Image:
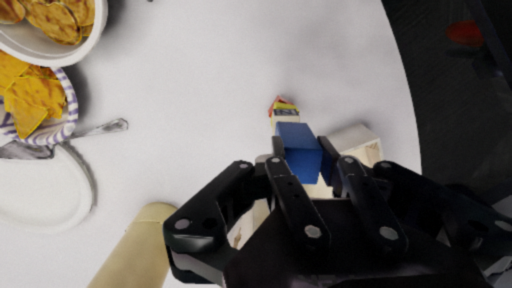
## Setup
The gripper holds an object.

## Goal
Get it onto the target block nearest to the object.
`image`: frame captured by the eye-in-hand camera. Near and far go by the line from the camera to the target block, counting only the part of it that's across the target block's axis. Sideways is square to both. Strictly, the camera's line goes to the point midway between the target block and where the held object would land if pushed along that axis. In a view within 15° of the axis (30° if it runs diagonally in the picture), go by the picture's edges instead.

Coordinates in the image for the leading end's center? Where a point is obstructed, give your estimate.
(289, 136)
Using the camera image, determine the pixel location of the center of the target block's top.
(286, 127)
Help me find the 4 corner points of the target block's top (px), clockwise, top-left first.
(274, 115), (300, 115), (298, 139), (273, 139)
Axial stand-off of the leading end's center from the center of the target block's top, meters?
Can't tell exactly from this far: probably 0.0360 to 0.0630 m. A closer look would help.
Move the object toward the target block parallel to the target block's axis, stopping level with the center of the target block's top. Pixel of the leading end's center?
(284, 120)
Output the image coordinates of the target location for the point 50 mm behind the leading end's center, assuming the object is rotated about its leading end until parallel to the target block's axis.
(298, 161)
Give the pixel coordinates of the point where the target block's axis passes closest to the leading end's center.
(292, 144)
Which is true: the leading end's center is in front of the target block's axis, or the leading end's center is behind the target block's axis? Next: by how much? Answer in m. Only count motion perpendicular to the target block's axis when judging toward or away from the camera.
in front, 0.0090 m
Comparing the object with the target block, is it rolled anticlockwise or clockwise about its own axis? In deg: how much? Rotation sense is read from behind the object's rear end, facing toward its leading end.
clockwise, 4°
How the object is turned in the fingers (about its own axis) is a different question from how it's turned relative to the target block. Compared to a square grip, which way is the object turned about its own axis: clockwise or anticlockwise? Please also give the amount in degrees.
clockwise, 4°
